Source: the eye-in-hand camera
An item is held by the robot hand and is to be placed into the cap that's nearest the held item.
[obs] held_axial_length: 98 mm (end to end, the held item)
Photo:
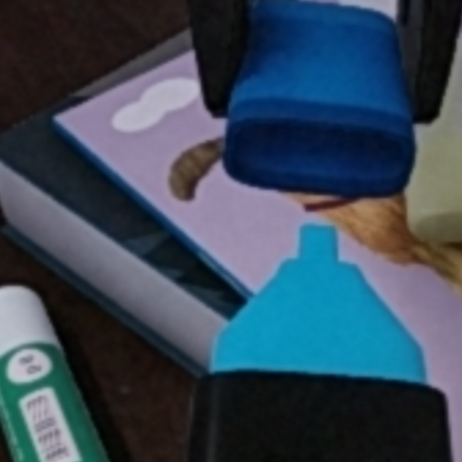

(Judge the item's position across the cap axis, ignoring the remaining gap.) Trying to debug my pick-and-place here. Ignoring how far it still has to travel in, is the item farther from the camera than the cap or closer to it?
Closer

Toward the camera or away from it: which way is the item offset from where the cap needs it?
Toward

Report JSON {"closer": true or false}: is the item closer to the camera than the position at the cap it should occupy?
{"closer": true}

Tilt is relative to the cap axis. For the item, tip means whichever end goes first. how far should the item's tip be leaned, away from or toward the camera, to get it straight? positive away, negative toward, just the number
+5.6°

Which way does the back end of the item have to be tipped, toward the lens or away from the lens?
Toward the lens
